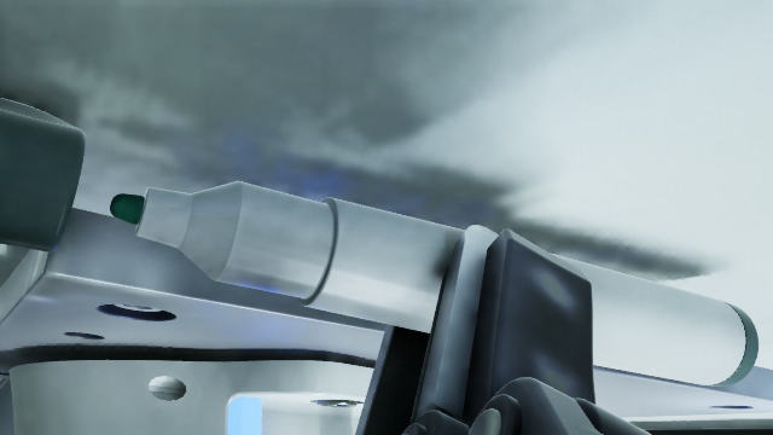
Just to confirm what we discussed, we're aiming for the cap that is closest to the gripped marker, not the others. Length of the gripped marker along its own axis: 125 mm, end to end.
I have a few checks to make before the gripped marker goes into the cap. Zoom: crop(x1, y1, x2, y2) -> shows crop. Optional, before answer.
crop(20, 90, 340, 410)
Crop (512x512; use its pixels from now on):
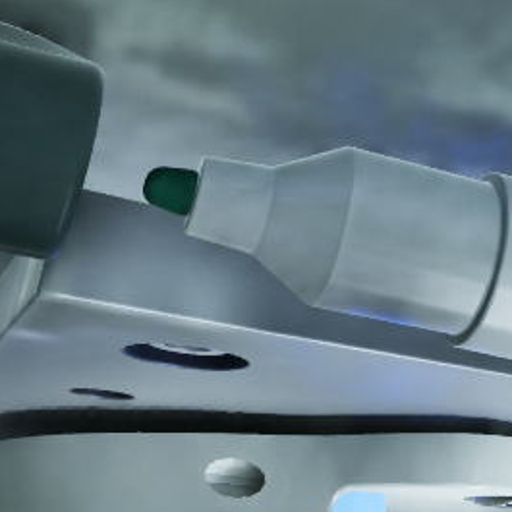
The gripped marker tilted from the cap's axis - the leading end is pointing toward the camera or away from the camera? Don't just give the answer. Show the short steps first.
Leading end at (144, 183)
30 mm back along its center line: (469, 258)
If it were straight, that would be at (456, 252)
The difference has a component of 16.0 px toward the camera
At about 4.36 px/mm, that's 16.0 / 4.36 = 3.7 mm
Its tail end leans asin(3.7 / 30) = 7° that way, so its leading end points away from the camera
=> away
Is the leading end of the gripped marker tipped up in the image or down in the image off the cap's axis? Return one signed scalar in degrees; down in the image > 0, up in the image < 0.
0
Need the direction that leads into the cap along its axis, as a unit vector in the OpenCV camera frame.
[-0.83, -0.22, -0.51]
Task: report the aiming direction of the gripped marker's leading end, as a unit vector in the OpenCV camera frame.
[-0.88, -0.23, -0.40]
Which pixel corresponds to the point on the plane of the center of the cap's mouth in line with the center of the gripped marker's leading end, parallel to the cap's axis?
(78, 168)
